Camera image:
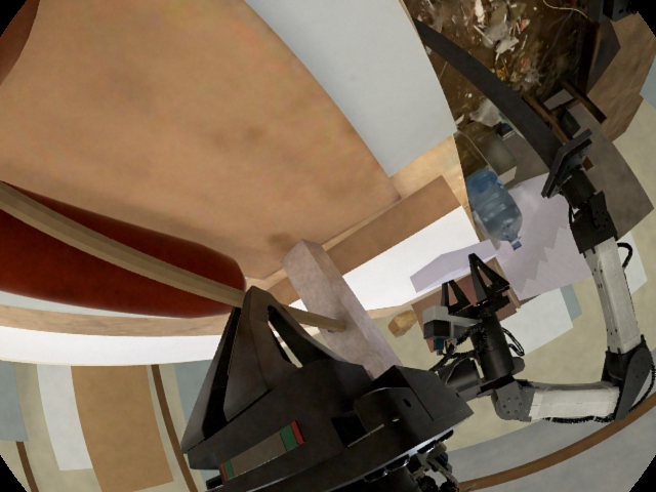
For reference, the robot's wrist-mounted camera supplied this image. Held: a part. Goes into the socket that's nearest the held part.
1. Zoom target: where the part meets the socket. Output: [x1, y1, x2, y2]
[290, 290, 400, 400]
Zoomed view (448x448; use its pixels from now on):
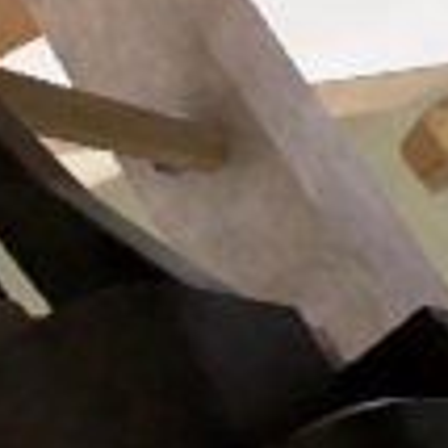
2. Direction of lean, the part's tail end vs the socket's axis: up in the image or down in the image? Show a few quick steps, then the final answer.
Leading end at (211, 150)
50 mm back along its center line: (32, 105)
If it were straight, that would be at (41, 176)
The difference has a component of 72.3 px up in the image
At about 6.63 px/mm, that's 72.3 / 6.63 = 10.9 mm
Its tail end leans asin(10.9 / 50) = 13° that way, so its leading end points down in the image
So: up
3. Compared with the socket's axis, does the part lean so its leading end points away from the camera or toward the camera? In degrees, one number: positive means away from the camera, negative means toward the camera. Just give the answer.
-1
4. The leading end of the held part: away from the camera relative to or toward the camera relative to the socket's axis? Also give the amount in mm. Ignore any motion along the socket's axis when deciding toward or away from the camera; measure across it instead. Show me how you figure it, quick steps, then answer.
Leading end at (211, 150), socket at (171, 144)
Gap along the axis ≈ 1.9 mm
Pushed straight in, it lands at (216, 149)
Its miss has a component of 43.7 px toward the camera
Scale that way ≈ 4.52 px/mm
Offset = 43.7 / 4.52 = 9.7 mm
So: 9.7 mm toward
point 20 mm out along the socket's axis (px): (111, 152)
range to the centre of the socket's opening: 21.3 cm
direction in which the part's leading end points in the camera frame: [0.58, 0.37, 0.73]
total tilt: 13 degrees
